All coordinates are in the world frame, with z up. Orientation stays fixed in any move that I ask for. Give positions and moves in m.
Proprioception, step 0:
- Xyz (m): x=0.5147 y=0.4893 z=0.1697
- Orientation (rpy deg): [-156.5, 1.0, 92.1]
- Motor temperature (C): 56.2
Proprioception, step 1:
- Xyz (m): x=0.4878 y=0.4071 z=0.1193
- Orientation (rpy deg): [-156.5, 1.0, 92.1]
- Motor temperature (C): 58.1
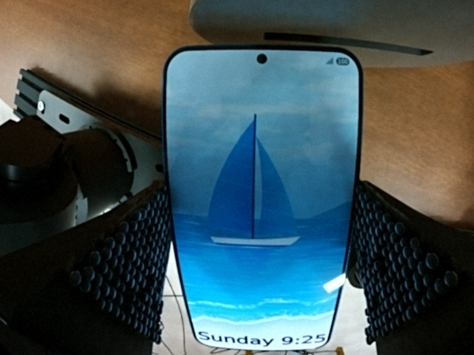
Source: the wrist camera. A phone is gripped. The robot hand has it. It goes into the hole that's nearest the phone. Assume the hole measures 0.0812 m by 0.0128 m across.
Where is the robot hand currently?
x=0.4878 y=0.4071 z=0.1193
